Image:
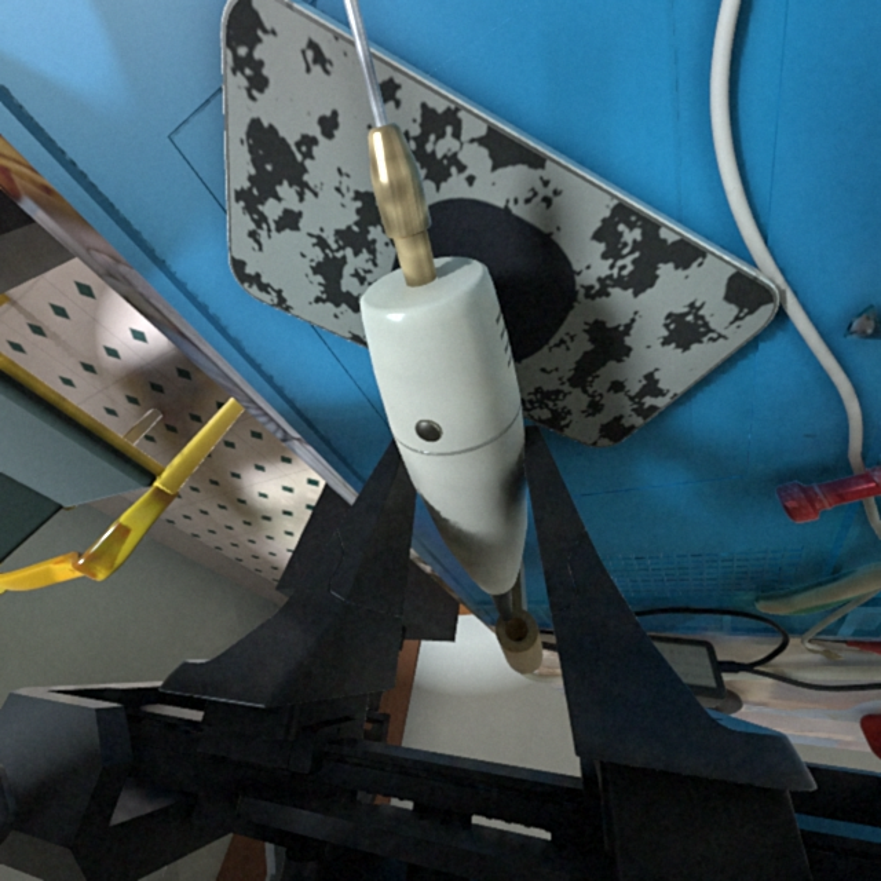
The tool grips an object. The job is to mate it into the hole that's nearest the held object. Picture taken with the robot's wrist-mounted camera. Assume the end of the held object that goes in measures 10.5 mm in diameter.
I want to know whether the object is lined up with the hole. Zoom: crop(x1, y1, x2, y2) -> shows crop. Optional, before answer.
crop(440, 530, 580, 670)
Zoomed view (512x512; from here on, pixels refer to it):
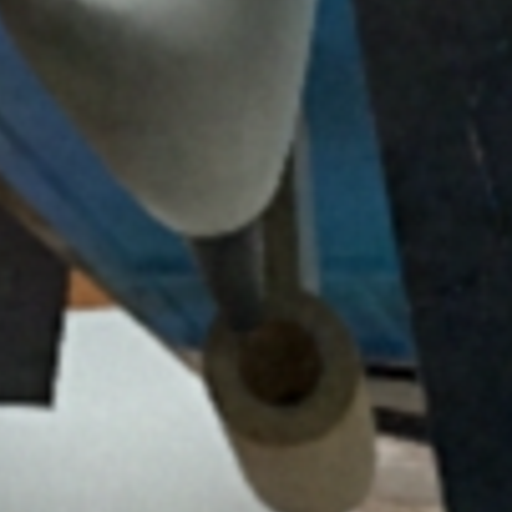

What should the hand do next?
Tilt the object's back end 2° left and 2° to the near side, pivoting on its leading end. Shift the object 3 mm right and 7 mm to the near side. Then guide it straight in.
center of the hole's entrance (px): (278, 362)
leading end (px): (241, 310)
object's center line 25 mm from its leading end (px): (220, 226)
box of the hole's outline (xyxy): [235, 317, 322, 408]
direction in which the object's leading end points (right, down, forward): [0.22, 0.72, 0.65]
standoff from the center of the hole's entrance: 2 mm
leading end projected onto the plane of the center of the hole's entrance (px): (243, 315)
